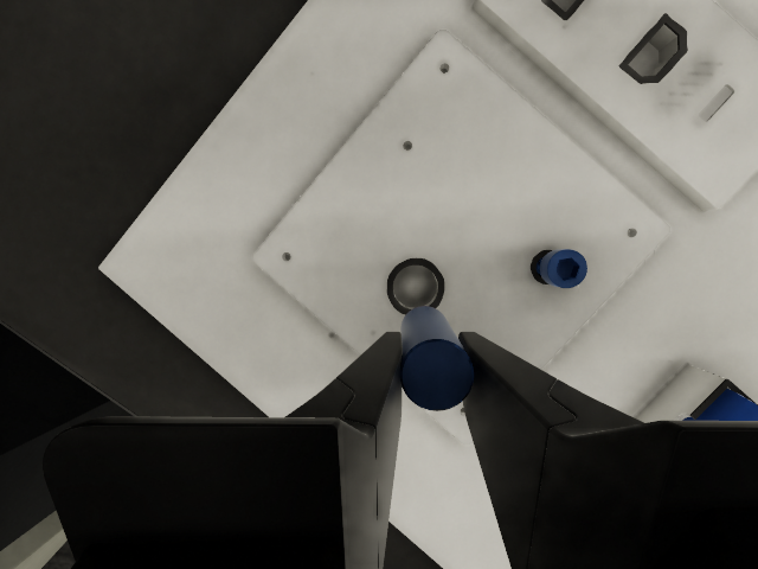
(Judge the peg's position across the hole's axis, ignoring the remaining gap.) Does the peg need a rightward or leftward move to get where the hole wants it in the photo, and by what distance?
Leftward, 2.5 mm

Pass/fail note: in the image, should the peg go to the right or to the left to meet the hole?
To the left

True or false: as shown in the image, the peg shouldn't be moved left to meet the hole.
False

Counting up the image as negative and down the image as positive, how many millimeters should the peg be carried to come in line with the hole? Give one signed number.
-12.5 mm

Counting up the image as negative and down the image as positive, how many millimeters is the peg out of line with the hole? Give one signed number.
+12.5 mm

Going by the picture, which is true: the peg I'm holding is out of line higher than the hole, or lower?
lower
